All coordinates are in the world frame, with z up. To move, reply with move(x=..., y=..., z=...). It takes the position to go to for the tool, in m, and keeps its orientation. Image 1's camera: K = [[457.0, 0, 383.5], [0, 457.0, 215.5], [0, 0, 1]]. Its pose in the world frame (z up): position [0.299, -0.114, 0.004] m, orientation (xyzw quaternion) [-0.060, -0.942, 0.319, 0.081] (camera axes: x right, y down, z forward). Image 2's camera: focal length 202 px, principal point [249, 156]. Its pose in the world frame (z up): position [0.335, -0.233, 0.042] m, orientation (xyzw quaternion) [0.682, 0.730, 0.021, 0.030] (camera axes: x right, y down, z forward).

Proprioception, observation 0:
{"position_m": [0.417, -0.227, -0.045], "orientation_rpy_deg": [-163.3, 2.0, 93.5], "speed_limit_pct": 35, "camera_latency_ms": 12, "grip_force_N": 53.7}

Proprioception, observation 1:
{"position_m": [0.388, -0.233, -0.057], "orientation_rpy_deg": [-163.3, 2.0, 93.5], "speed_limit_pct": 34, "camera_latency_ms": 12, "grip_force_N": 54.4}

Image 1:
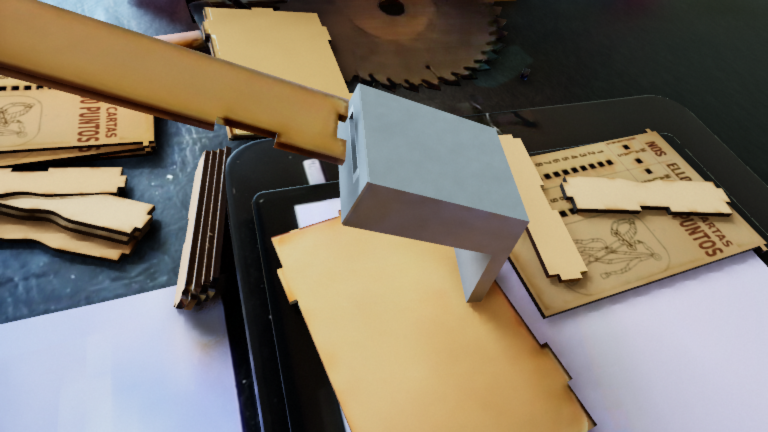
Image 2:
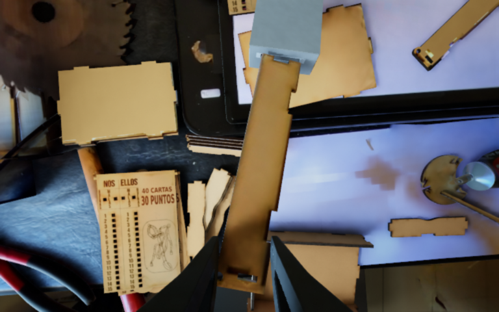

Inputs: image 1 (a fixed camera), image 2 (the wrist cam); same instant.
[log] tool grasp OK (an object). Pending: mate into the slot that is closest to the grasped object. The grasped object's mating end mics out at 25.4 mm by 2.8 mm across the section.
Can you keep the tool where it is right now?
move(x=0.388, y=-0.233, z=-0.057)
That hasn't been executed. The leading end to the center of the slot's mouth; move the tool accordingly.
move(x=0.386, y=-0.233, z=-0.061)
